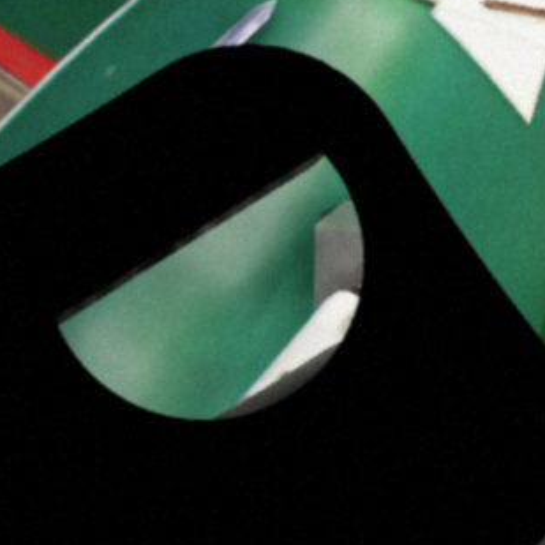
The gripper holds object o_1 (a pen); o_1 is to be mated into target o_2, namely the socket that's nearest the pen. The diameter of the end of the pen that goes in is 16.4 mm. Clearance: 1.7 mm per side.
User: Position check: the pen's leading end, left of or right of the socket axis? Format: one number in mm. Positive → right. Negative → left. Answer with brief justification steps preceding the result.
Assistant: Leading end at (360, 288), socket at (370, 282)
Gap along the axis ≈ 1.4 mm
Pushed straight in, it lands at (361, 286)
Its miss has a component of 8.3 px left
Scale that way ≈ 2.41 px/mm
Offset = 8.3 / 2.41 = 3.4 mm
So: -3.4
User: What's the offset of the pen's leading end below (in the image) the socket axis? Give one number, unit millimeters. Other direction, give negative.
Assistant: 3.0
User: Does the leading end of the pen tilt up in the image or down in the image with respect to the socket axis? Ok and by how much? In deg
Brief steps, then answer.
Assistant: Leading end at (360, 288)
50 mm back along its center line: (315, 351)
If it were straight, that would be at (315, 351)
The difference has a component of 0.8 px down in the image
At about 2.58 px/mm, that's 0.8 / 2.58 = 0.3 mm
Its back end leans asin(0.3 / 50) = 0° that way
So: 0 degrees
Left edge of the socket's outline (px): (347, 276)
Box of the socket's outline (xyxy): [347, 259, 394, 304]
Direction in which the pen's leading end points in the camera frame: [0.54, -0.33, 0.78]
